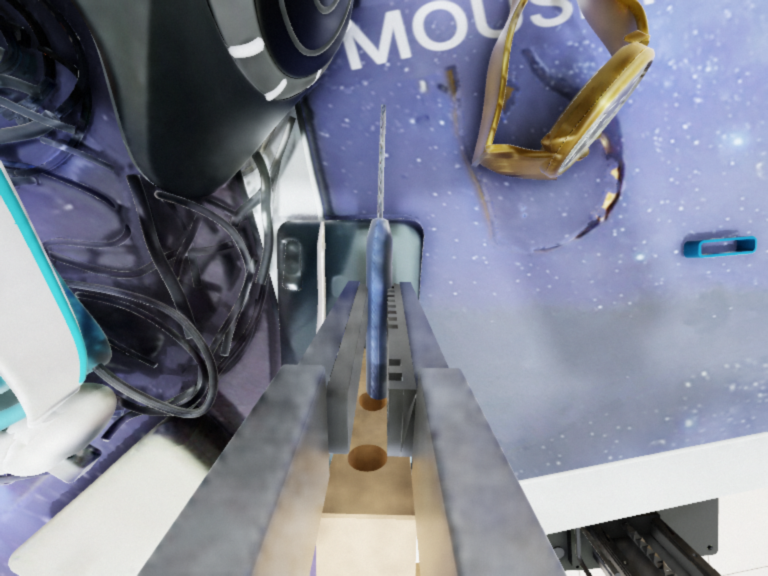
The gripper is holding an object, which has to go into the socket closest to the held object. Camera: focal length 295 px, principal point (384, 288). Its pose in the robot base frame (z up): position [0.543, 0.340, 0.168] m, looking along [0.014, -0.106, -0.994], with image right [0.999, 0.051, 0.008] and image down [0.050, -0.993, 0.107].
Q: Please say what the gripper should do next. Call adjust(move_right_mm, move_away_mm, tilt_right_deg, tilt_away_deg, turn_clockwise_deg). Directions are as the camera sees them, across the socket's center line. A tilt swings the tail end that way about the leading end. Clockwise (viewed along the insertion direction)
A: adjust(-1.8, 4.7, 0, 4, 0)
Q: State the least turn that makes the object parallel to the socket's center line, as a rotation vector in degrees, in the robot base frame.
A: [-4, 0, 0]
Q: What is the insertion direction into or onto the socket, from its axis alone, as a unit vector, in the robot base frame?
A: [0.03, -1.00, 0.00]
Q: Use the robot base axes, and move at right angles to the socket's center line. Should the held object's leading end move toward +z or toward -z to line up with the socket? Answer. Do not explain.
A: -z
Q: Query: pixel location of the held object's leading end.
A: (378, 391)
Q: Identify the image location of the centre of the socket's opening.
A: (373, 400)
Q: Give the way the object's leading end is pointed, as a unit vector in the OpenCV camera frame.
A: [-0.01, 0.99, 0.17]
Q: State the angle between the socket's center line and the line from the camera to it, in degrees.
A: 63
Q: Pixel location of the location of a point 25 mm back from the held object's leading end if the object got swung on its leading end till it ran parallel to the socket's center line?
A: (379, 315)
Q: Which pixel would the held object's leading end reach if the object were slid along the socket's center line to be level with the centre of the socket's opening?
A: (378, 407)
